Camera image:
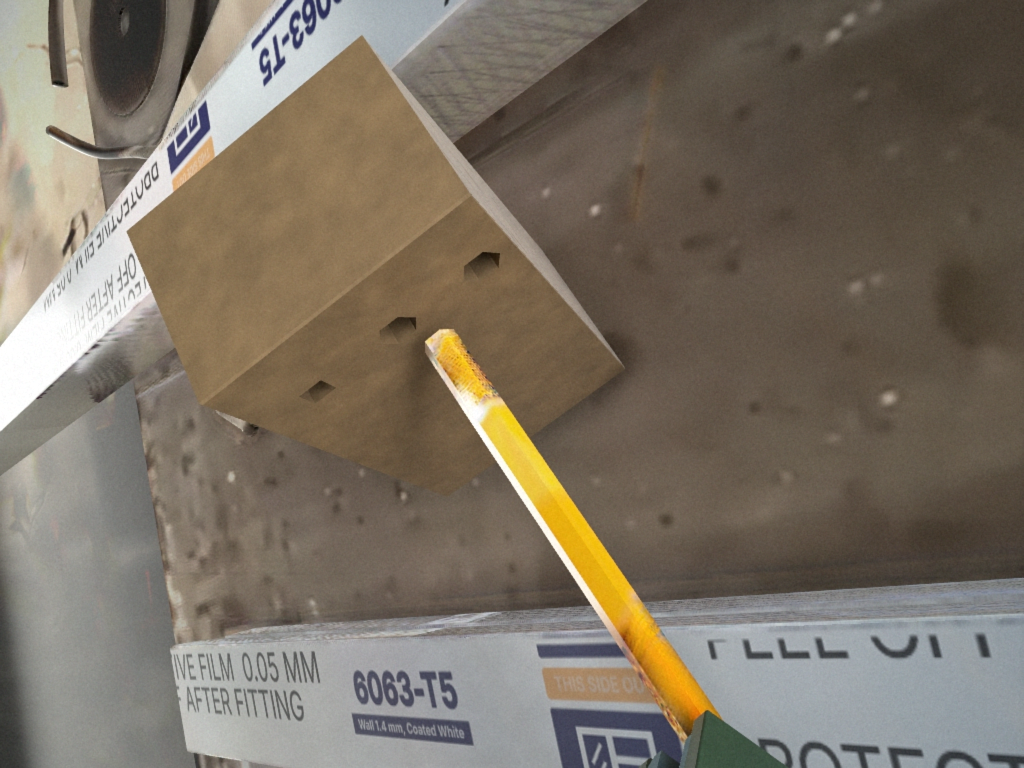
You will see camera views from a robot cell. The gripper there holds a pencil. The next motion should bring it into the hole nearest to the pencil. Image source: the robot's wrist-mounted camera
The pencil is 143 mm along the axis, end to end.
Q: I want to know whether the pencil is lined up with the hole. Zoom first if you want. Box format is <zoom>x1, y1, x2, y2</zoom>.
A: <zoom>340, 240, 580, 480</zoom>
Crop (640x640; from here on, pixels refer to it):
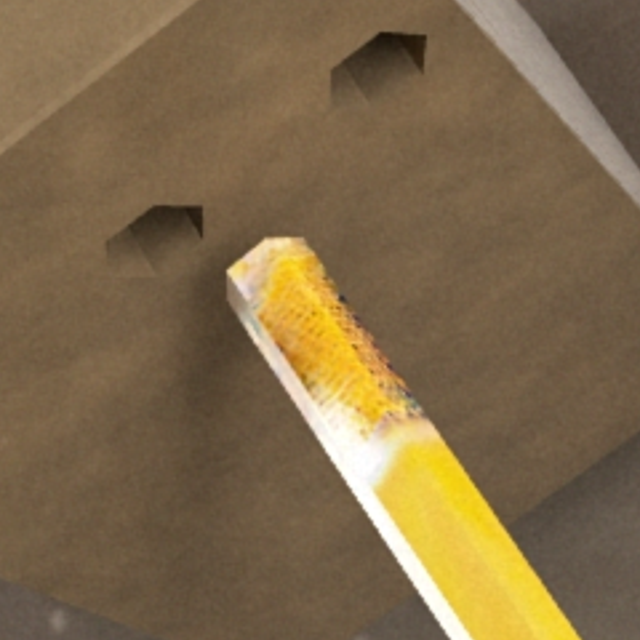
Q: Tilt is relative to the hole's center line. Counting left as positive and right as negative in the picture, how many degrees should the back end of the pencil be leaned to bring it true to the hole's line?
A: 3°
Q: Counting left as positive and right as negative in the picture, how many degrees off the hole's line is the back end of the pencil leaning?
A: -3°
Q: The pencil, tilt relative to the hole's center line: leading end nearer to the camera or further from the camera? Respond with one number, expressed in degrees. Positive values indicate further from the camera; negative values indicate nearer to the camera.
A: 1
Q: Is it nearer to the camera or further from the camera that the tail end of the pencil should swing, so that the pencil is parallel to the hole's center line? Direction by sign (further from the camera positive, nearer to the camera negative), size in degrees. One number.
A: 1
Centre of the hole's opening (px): (155, 241)
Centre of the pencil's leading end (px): (265, 268)
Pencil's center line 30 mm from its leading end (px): (453, 548)
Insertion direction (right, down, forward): [-0.48, -0.76, 0.43]
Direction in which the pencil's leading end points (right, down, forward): [-0.51, -0.73, 0.44]
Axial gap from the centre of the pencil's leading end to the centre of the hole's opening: 7.1 mm
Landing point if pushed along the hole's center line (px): (227, 205)
